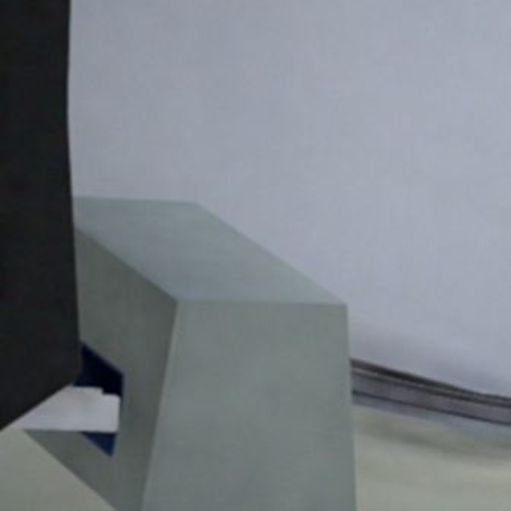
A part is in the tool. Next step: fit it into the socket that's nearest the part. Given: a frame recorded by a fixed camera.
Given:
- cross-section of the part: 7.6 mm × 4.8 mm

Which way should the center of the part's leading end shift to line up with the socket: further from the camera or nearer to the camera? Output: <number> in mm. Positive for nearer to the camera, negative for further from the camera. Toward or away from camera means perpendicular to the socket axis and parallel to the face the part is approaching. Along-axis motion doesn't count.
-9

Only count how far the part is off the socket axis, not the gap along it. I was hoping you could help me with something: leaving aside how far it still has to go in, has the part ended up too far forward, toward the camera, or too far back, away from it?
forward

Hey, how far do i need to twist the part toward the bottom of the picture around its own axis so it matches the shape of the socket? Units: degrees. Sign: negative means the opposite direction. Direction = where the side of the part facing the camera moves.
+16
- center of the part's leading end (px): (110, 410)
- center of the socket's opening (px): (96, 398)
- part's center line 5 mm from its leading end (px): (72, 408)
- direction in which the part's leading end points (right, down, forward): [0.85, 0.06, 0.53]
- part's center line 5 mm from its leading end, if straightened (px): (72, 409)
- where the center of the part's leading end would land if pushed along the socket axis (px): (129, 410)
